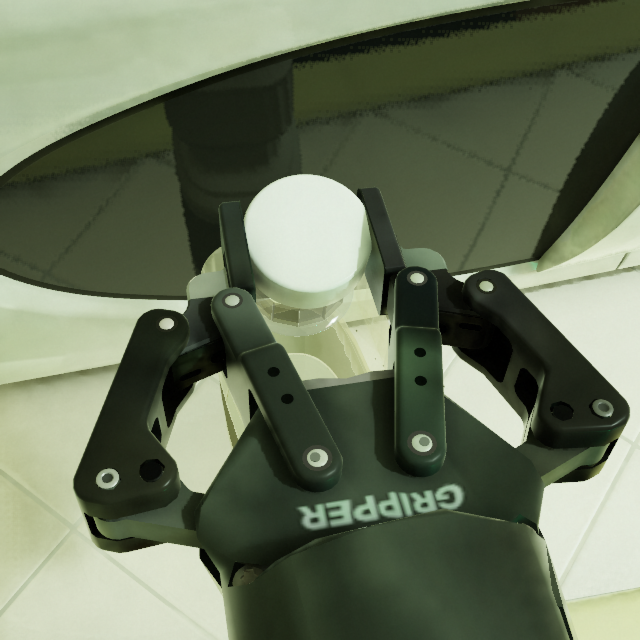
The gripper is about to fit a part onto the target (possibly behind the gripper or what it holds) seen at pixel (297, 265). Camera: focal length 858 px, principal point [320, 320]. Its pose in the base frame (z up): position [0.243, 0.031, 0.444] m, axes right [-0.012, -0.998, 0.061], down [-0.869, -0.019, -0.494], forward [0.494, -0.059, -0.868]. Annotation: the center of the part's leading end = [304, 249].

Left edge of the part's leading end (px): [241, 243]
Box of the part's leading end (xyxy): [241, 193, 367, 308]
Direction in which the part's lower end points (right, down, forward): [-0.10, 0.35, 0.93]
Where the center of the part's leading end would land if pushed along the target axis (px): [303, 264]
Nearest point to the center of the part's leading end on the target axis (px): [298, 250]

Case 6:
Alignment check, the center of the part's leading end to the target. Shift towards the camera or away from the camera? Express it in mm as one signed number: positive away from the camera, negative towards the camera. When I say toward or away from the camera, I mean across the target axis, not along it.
0

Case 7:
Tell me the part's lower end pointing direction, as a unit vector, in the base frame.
[0.16, 0.04, -0.99]

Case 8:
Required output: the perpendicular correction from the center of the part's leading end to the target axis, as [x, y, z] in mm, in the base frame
[-0.3, 2.1, 0.0]

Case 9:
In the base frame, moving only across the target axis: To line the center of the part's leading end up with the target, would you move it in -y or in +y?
+y

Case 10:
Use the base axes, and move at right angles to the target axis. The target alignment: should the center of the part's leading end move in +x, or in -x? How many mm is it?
0 mm

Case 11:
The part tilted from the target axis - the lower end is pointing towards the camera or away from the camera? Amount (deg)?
Away, 8.9°

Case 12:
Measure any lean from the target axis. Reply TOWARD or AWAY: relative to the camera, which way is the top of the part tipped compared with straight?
TOWARD

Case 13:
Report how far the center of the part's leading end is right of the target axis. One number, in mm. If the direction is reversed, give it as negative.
+2

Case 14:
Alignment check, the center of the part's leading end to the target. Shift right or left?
Left
